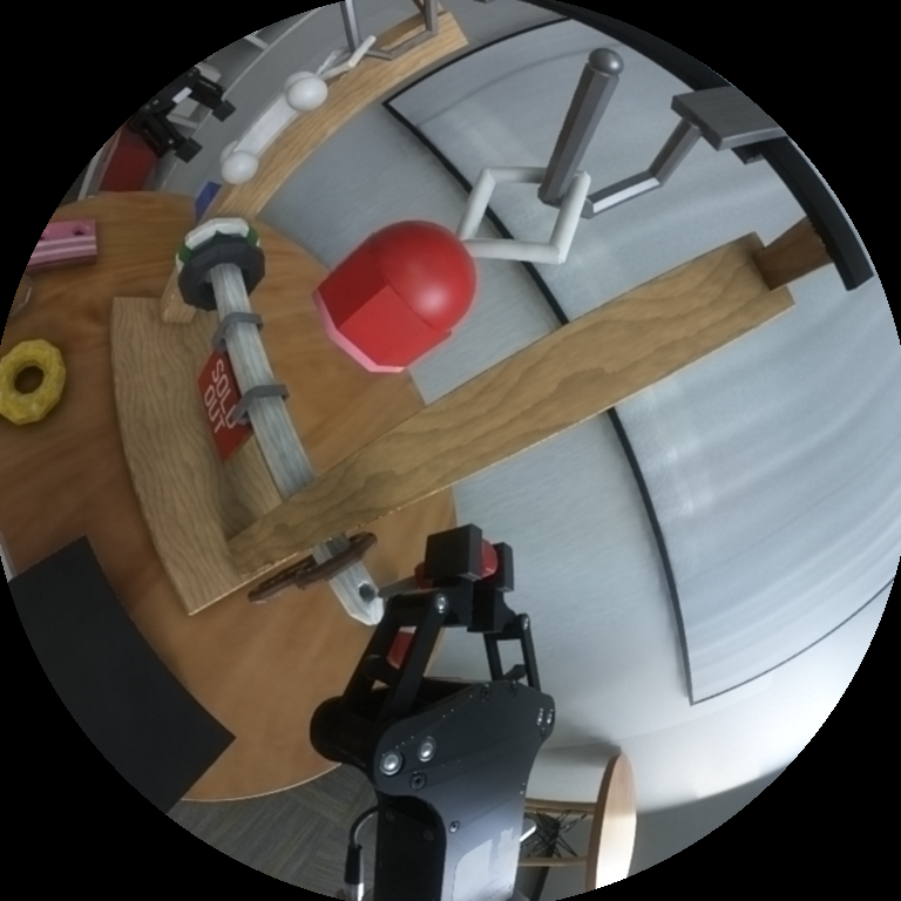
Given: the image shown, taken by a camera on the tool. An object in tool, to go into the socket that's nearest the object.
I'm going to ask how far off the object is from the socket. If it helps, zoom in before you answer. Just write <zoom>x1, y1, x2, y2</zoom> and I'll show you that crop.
<zoom>330, 540, 450, 660</zoom>
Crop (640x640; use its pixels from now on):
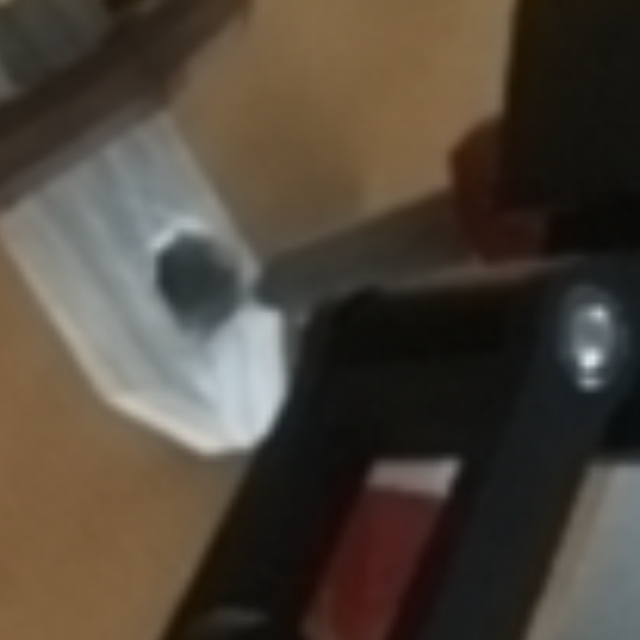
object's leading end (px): (261, 295)
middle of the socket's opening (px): (197, 274)
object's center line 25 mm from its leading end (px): (486, 216)
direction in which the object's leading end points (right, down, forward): [-0.79, 0.49, 0.38]
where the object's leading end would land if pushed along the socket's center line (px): (225, 303)
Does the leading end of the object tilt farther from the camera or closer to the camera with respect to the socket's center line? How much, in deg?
closer, 1.0 degrees
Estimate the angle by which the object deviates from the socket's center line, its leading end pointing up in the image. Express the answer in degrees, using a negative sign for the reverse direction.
-4.6
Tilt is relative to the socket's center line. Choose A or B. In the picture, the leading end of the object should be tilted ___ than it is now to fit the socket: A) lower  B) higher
B
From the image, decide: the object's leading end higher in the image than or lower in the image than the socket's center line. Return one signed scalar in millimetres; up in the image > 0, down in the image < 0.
-3
